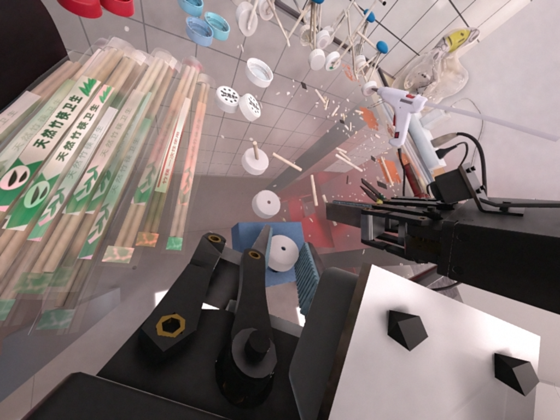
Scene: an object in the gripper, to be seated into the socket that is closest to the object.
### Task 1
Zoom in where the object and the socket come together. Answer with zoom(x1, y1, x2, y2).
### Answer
zoom(220, 210, 320, 310)
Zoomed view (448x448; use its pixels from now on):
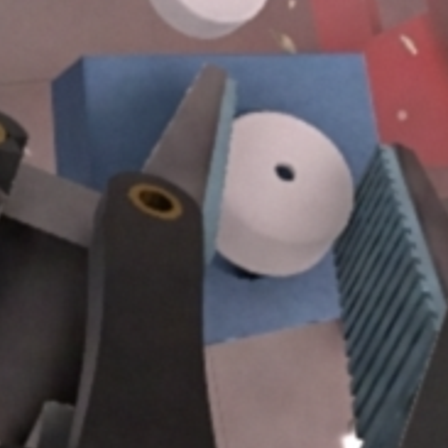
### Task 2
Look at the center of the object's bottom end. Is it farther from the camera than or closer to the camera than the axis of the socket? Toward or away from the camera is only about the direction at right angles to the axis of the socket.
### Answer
Closer
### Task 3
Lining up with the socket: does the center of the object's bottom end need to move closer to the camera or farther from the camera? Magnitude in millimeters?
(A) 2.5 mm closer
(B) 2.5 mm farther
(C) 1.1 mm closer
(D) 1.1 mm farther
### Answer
B
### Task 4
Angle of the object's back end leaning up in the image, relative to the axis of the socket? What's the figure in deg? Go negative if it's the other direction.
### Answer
25
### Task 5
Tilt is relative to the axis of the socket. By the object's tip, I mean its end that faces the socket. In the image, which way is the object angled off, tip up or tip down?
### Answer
Tip down
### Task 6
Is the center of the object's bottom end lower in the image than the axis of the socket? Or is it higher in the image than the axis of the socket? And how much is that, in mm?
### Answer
2.6 mm lower
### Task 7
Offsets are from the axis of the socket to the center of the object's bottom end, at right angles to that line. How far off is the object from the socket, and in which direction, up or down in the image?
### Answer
2.6 mm down
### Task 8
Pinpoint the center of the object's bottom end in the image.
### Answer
(264,203)
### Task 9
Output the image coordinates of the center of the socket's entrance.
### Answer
(256,192)
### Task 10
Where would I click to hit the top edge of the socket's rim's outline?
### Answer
(238,109)
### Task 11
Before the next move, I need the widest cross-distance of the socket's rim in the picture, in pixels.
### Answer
172
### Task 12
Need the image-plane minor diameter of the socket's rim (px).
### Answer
147
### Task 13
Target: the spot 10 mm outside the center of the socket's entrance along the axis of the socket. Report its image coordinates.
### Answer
(280,186)
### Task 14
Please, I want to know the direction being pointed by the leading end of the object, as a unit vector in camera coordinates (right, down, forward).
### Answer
[-0.36, 0.69, 0.63]
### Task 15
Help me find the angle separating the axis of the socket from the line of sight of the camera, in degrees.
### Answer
29
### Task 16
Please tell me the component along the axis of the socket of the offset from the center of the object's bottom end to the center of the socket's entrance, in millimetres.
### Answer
6.6
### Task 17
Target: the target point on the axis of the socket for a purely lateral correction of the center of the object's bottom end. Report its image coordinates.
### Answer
(272,188)
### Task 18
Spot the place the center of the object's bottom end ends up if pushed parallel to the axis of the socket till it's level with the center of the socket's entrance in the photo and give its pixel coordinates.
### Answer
(248,206)
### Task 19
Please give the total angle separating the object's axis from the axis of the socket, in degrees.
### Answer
25
